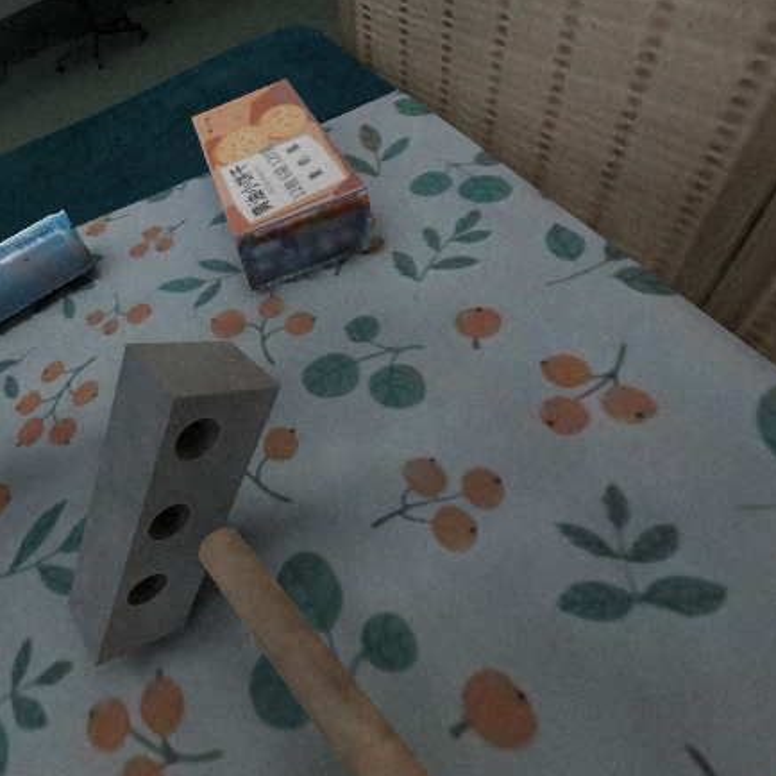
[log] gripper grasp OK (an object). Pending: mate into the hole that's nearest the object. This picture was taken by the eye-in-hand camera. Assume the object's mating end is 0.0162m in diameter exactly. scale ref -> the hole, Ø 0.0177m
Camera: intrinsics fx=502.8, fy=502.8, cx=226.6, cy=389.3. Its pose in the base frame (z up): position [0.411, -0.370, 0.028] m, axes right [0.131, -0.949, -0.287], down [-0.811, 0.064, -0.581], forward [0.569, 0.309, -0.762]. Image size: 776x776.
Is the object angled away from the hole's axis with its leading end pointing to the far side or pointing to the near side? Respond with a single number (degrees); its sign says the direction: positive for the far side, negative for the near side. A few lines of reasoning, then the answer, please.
Leading end at [213, 538]
50 mm back along its center line: [304, 660]
If it were straight, that would be at [304, 662]
The difference has a component of 0.9 px to the near side
At about 0.83 px/mm, that's 0.9 / 0.83 = 1.1 mm
Its rear end leans asin(1.1 / 50) = 1° that way, so its leading end points to the far side
Answer: 1

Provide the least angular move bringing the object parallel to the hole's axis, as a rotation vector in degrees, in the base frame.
[1, -1, 0]

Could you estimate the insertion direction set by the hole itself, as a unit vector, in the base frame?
[0.73, 0.69, 0.00]

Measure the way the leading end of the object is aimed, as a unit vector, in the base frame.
[0.72, 0.69, -0.02]

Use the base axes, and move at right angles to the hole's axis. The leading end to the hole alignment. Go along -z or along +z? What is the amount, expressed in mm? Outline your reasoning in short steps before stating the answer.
Move right ≈ -9.1 mm, along [0.69, -0.73, -0.06]
Move to the far side ≈ -2.6 mm, along [-0.04, 0.05, -1.00]
z: -9.1 × -0.06 + -2.6 × -1.0 = 3.1 mm
Answer: 3.1 mm +z

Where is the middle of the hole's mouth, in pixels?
[170, 522]

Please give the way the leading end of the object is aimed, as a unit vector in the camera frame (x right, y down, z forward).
[-0.56, -0.53, 0.64]

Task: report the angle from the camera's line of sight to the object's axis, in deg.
61

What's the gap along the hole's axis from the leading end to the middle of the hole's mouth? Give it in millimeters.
14.7 mm

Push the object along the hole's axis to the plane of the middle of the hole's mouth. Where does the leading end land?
[192, 509]
